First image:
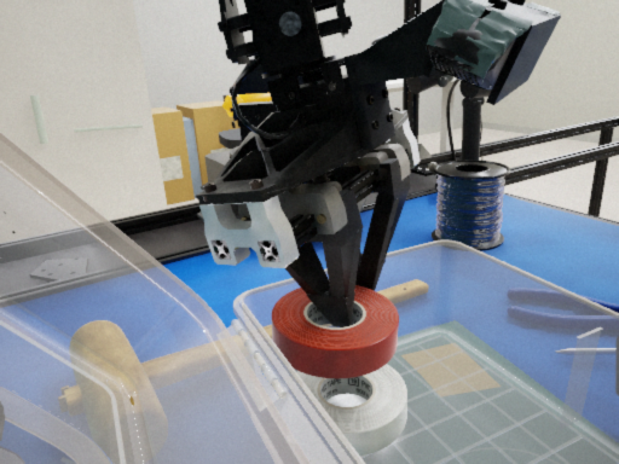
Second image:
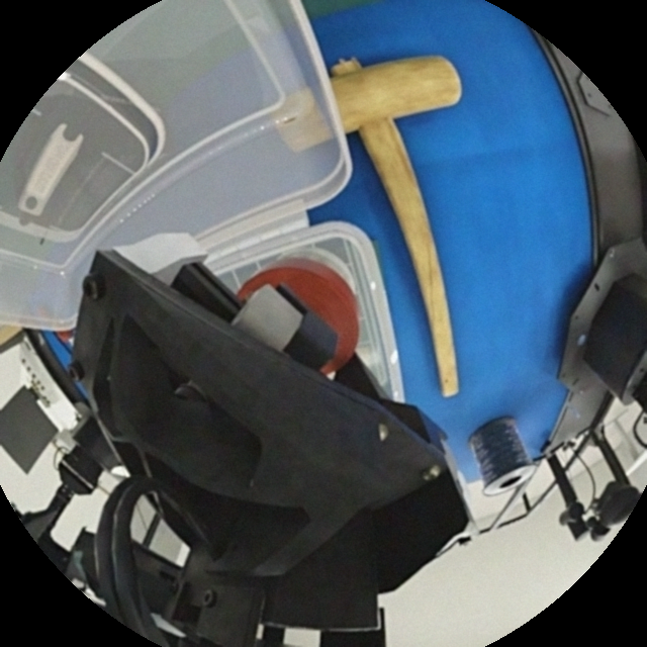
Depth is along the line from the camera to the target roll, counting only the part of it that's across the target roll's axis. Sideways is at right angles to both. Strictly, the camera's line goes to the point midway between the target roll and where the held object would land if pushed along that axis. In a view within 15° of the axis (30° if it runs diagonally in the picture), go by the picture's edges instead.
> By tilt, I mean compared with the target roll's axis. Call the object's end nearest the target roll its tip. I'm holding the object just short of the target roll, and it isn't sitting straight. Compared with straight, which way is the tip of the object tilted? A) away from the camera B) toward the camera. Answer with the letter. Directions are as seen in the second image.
B
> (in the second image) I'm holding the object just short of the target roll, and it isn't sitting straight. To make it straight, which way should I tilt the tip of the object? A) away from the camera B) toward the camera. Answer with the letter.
A
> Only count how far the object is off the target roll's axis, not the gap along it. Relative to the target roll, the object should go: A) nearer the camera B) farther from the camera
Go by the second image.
B
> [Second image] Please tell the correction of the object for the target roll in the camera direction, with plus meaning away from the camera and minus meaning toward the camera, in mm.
+6.0 mm
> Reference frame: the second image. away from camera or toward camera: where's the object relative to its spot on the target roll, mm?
toward camera, 6.0 mm
